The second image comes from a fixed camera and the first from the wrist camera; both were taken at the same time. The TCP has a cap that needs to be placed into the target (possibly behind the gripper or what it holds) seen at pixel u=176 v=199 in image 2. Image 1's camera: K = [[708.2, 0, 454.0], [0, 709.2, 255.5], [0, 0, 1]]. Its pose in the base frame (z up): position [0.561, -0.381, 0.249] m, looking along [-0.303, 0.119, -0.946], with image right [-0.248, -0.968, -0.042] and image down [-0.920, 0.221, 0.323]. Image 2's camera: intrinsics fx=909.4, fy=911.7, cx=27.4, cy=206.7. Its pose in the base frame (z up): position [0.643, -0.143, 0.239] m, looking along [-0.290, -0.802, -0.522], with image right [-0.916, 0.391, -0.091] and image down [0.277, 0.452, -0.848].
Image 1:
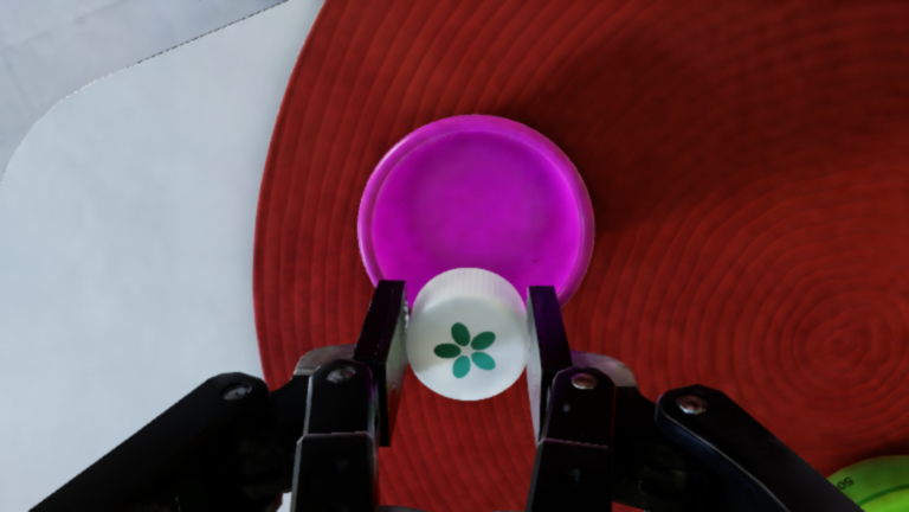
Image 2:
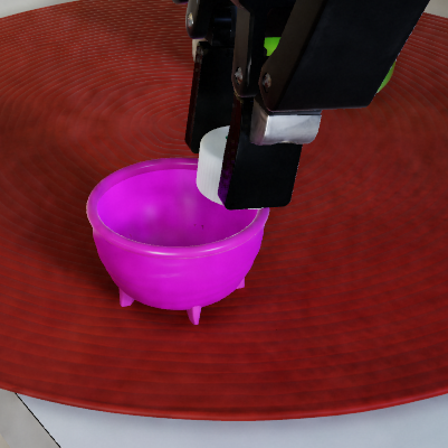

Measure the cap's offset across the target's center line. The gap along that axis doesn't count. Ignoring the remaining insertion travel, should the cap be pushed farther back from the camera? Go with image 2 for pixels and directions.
No.
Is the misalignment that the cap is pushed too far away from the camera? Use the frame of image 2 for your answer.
Yes
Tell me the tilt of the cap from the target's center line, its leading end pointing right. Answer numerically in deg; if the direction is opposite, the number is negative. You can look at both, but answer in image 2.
-4.5
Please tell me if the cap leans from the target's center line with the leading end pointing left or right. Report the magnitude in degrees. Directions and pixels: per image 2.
4.5° left
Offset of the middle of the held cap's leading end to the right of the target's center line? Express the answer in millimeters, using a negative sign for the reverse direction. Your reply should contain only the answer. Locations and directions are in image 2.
20.9
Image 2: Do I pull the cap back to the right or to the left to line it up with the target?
left
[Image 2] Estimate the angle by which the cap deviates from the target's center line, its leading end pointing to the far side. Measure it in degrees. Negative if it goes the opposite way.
-1.4
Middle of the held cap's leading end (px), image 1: x=468, y=318
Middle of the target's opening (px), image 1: x=475, y=236
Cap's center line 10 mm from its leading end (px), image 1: x=467, y=338
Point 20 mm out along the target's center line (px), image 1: x=473, y=263
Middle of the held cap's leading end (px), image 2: x=241, y=187
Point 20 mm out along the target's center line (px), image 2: x=176, y=145
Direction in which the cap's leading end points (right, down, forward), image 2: [0.01, 0.86, 0.52]
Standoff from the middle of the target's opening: 1.6 mm
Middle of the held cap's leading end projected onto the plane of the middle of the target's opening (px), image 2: x=241, y=191
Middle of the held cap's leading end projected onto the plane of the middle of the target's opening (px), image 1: x=469, y=316
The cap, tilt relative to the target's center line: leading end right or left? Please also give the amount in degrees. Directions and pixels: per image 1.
0.0°
